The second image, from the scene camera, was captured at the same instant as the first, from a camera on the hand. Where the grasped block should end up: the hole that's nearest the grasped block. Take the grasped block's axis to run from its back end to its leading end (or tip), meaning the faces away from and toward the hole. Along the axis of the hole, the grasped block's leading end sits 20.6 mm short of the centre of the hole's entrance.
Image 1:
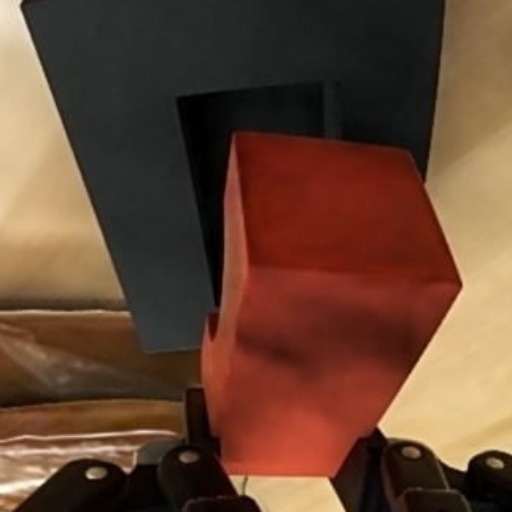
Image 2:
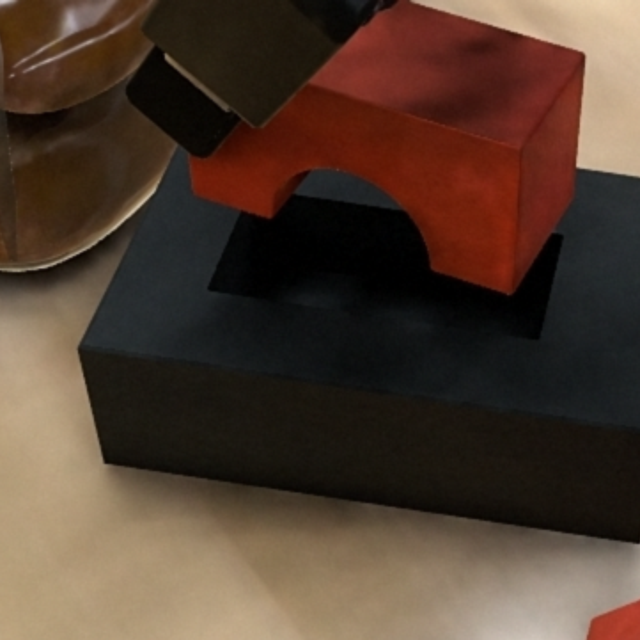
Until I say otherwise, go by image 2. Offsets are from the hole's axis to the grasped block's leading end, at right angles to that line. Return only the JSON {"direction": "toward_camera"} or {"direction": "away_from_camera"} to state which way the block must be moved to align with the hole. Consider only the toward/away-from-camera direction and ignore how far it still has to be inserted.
{"direction": "away_from_camera"}
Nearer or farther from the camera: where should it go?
farther
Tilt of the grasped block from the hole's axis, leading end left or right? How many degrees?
Left, 1°
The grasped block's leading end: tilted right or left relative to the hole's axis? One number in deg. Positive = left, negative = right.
1
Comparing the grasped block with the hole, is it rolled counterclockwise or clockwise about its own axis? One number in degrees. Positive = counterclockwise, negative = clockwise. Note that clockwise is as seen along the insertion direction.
-12
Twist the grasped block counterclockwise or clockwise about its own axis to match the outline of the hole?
Counterclockwise
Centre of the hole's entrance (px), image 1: (269, 210)
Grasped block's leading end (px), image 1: (290, 265)
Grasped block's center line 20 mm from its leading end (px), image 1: (300, 332)
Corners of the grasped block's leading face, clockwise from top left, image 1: (232, 128), (409, 148), (325, 359), (200, 353)
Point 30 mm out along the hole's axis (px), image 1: (283, 297)
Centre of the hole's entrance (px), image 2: (390, 261)
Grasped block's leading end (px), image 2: (386, 197)
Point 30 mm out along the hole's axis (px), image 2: (386, 154)
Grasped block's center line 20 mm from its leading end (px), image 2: (385, 121)
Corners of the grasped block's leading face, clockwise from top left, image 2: (271, 106), (574, 199), (512, 297), (192, 196)
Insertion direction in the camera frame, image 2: [-0.09, 0.63, 0.77]
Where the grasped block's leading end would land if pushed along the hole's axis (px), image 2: (389, 269)
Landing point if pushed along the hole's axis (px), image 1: (280, 208)
